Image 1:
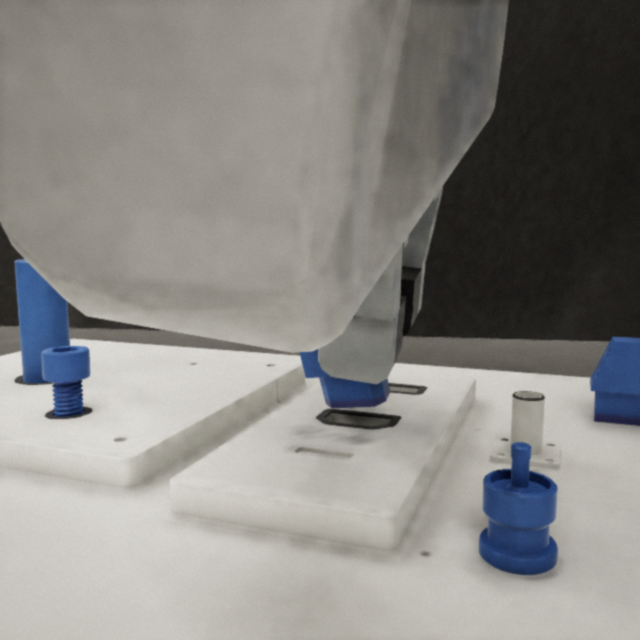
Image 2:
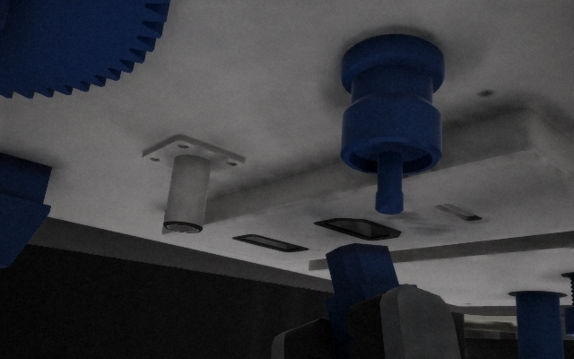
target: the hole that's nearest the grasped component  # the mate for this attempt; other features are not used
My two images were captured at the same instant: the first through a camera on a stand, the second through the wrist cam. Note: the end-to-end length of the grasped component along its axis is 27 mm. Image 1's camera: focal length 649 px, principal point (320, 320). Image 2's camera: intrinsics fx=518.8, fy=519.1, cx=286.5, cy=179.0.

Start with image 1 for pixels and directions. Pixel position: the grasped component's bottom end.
(356, 400)
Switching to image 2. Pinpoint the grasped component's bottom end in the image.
(360, 250)
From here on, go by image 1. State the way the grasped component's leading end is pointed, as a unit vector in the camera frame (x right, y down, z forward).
[0.23, 0.91, 0.34]
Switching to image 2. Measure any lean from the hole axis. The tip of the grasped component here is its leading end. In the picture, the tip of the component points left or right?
left
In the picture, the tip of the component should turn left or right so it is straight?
right
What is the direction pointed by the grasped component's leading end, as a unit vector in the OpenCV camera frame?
[-0.20, -0.89, 0.42]
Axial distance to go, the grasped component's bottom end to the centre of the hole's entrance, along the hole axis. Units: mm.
5 mm
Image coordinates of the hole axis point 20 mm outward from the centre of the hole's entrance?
(358, 309)
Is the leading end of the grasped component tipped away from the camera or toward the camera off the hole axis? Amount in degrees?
4 degrees away
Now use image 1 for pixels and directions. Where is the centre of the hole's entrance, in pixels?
(357, 419)
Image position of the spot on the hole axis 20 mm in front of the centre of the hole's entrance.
(357, 348)
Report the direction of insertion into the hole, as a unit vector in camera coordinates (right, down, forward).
[0.00, 0.99, 0.15]
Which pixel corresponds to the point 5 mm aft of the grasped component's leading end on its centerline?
(353, 384)
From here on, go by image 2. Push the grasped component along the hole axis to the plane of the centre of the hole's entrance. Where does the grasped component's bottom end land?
(360, 229)
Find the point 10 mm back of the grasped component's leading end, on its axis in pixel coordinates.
(370, 288)
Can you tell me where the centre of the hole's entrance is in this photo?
(361, 229)
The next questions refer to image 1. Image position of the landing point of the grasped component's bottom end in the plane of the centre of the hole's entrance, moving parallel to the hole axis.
(356, 418)
